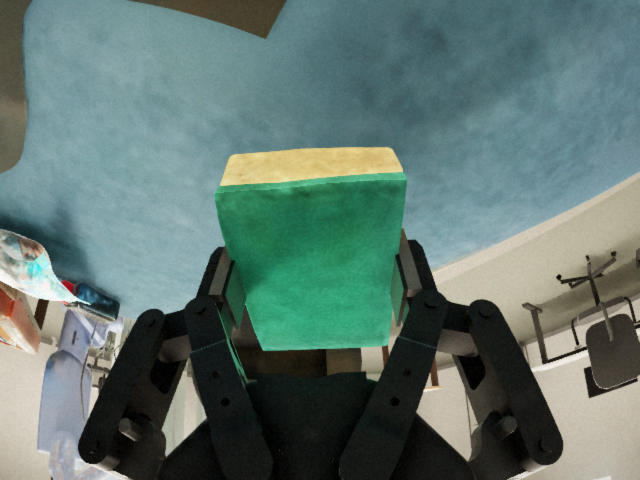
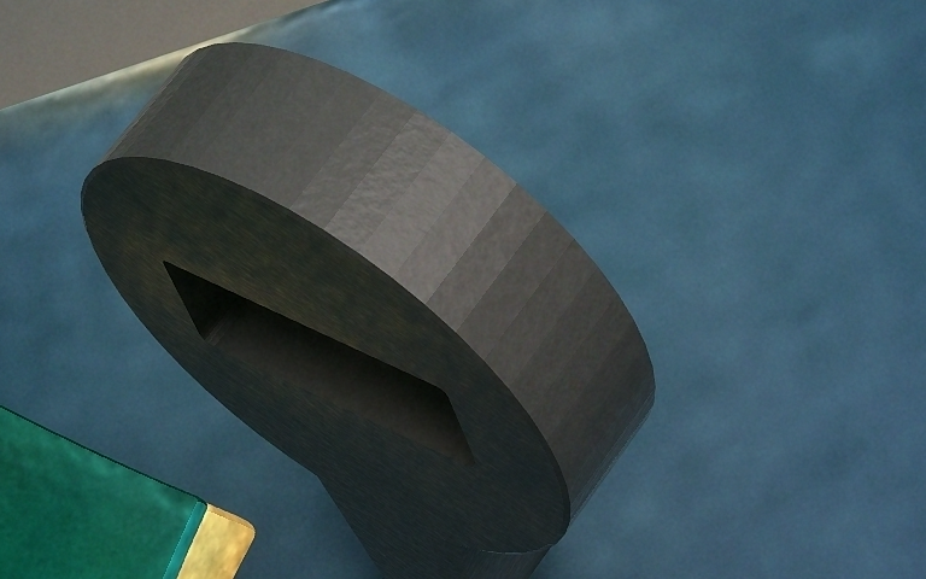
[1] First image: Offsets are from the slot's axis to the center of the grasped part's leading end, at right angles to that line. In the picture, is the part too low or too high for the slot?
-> It's too high in the picture.

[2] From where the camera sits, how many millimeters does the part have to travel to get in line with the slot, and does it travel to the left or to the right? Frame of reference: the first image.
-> 34 mm, to the left

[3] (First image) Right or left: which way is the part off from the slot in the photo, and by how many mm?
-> Right, 34 mm

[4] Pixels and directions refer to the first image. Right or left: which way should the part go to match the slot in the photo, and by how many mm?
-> Left, 34 mm

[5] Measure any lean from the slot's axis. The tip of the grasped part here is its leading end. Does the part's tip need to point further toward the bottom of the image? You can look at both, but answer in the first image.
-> No

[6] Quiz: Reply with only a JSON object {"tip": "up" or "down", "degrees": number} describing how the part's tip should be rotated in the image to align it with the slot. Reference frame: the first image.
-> {"tip": "up", "degrees": 19}

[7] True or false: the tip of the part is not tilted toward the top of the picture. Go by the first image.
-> True

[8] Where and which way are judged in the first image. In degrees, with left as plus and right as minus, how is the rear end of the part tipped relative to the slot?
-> +2°

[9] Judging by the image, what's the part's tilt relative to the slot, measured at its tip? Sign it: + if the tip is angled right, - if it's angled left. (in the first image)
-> 2°

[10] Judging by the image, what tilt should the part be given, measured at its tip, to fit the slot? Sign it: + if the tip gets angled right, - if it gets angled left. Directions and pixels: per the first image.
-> -2°
